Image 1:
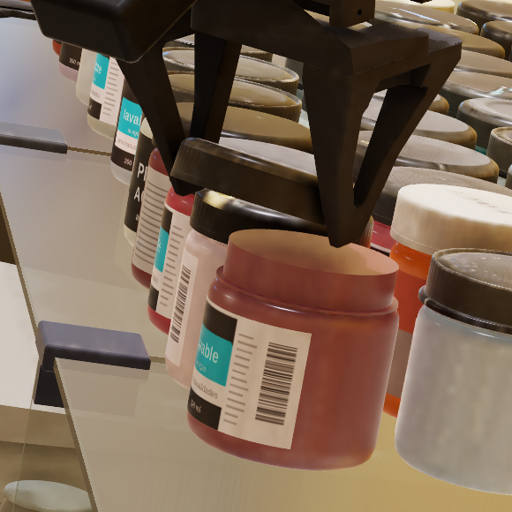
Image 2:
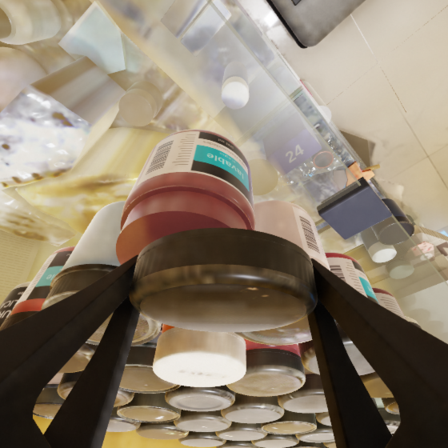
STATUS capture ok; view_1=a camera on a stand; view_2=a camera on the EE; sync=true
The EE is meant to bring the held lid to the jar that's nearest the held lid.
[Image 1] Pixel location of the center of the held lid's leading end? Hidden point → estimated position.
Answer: (263, 204)
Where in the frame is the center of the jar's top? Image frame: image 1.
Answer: (314, 251)
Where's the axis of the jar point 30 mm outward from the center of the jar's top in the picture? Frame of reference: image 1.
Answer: (329, 169)
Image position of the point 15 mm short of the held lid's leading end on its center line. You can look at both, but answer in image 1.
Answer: (276, 164)
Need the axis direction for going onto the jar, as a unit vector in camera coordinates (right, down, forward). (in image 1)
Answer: [-0.18, 0.96, 0.20]
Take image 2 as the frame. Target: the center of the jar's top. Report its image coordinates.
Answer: (183, 259)
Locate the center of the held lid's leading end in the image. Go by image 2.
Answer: (225, 273)
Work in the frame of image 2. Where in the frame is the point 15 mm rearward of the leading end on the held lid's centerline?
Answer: (223, 312)
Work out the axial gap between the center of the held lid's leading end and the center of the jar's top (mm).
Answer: 12.6 mm
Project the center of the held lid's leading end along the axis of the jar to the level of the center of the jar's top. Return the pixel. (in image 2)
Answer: (225, 248)
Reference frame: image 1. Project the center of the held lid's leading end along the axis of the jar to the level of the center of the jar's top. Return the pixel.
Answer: (257, 238)
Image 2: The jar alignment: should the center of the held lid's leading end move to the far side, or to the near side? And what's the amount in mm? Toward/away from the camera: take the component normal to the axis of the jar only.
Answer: far side, 10.5 mm
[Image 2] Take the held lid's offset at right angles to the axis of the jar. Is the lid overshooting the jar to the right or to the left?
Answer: right
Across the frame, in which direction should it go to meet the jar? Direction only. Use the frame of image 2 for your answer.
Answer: left
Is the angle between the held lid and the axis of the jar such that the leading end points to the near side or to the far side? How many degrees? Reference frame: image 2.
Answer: near side, 12 degrees
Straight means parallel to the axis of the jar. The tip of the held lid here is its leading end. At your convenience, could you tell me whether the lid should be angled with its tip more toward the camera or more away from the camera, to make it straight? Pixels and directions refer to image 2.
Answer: Away
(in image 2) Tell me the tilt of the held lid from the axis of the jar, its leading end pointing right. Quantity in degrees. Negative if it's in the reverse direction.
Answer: -1
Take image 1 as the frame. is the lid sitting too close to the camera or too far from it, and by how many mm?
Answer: too far from the camera, 4.4 mm
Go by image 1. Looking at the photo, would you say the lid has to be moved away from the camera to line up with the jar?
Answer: No
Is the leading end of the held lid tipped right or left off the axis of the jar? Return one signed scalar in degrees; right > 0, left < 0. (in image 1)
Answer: -7
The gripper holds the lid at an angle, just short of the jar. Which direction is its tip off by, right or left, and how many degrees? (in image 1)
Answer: Left, 7 degrees
